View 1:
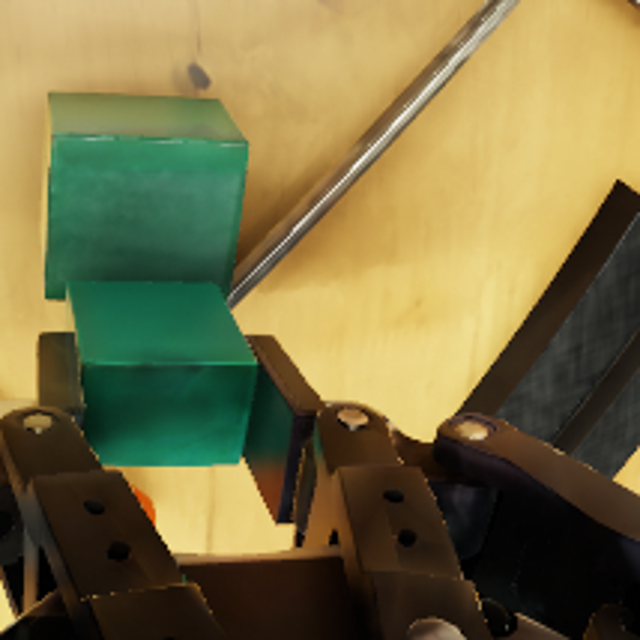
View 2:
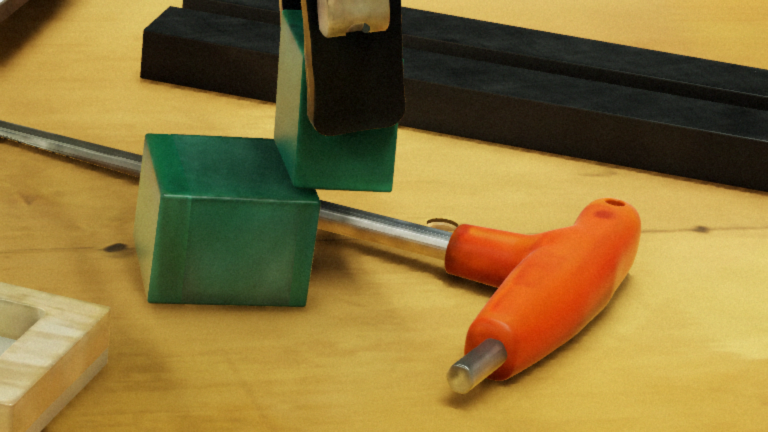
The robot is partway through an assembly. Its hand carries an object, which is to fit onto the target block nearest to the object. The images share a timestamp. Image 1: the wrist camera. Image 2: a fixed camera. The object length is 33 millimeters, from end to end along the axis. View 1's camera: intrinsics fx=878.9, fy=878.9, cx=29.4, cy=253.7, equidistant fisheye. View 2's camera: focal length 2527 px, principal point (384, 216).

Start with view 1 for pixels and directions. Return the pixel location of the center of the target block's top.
(145, 224)
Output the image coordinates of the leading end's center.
(138, 328)
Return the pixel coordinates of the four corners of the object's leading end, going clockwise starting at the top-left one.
(66, 279), (217, 281), (204, 374), (61, 373)
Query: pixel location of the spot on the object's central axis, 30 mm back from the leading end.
(155, 413)
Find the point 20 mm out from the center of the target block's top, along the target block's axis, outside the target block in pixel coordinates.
(158, 270)
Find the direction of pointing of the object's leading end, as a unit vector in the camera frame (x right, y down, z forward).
[0.00, -0.45, 0.89]
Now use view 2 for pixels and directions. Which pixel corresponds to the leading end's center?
(331, 166)
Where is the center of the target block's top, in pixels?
(231, 165)
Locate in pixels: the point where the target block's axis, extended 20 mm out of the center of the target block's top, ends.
(238, 84)
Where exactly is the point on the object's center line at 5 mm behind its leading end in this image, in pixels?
(333, 146)
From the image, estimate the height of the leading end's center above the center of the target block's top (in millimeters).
0.4 mm
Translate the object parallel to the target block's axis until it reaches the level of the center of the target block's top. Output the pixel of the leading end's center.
(331, 167)
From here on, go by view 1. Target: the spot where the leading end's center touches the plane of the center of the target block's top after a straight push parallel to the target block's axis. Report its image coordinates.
(137, 327)
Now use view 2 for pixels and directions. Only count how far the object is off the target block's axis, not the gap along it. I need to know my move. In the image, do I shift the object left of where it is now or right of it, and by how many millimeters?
Left of it, 23.5 mm
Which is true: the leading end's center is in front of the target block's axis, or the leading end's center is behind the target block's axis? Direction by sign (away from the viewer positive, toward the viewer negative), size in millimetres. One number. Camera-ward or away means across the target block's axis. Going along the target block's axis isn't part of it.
5.0
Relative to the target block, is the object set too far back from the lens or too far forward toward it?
Too far back from the lens, 5.0 mm.
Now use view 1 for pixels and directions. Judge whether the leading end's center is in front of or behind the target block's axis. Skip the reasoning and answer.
behind
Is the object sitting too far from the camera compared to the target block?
Yes
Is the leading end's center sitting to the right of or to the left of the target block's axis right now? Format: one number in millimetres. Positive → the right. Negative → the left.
-6.7
